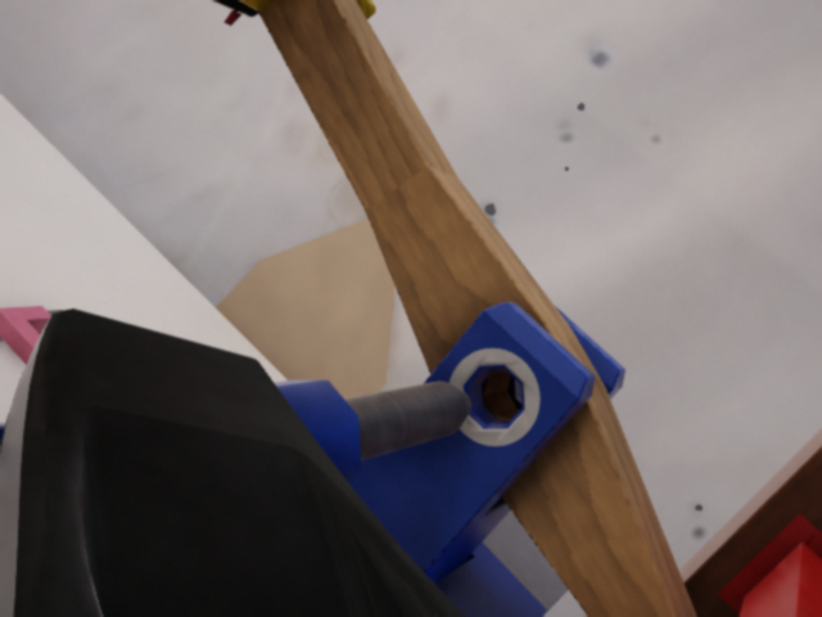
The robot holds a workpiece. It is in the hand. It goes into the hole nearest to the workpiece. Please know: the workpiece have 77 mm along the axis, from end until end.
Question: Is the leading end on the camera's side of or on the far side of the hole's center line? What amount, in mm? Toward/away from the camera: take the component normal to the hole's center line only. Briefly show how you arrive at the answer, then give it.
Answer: Leading end at [458, 404], hole at [493, 397]
Gap along the axis ≈ 5.0 mm
Pushed straight in, it lands at [470, 401]
Its miss has a component of 22.8 px away from the camera
Scale that way ≈ 6.04 px/mm
Offset = 22.8 / 6.04 = 3.8 mm
=> 3.8 mm to the far side
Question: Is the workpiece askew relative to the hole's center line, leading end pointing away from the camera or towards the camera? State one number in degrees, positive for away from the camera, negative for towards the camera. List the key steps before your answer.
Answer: If it were straight, the workpiece would be seen about 23° from end-on
It's seen about 31° from end-on
Its tail end leans 31 - 23 = 8° away from the camera, so its leading end points towards the camera
=> -8
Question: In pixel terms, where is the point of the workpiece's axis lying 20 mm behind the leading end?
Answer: [382, 422]
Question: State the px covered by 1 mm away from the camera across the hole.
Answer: 6.1
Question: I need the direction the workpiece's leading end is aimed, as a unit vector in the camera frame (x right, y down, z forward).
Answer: [0.54, -0.03, 0.84]
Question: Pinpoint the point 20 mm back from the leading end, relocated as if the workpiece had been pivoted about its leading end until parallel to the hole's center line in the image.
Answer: [399, 418]
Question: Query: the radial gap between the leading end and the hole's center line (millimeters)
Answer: 3.8
